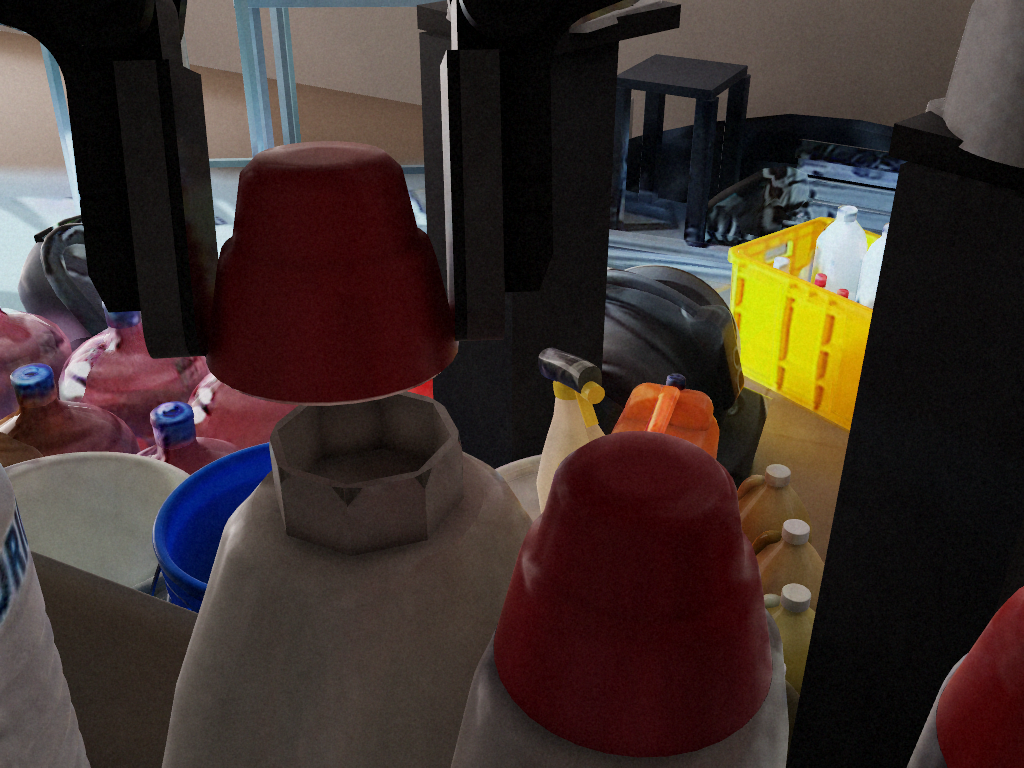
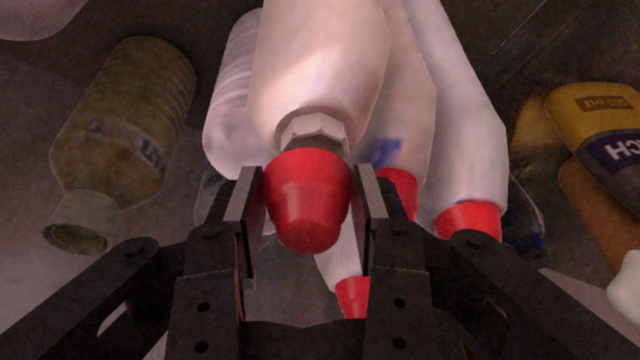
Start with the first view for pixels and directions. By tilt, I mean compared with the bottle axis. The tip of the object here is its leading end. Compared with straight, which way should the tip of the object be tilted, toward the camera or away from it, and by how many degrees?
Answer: Away from the camera, 4.7°
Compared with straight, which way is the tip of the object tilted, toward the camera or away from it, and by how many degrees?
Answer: Toward the camera, 4.7°
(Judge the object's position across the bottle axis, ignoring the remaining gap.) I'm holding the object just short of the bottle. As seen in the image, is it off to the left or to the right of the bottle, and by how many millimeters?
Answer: To the left, 3 mm
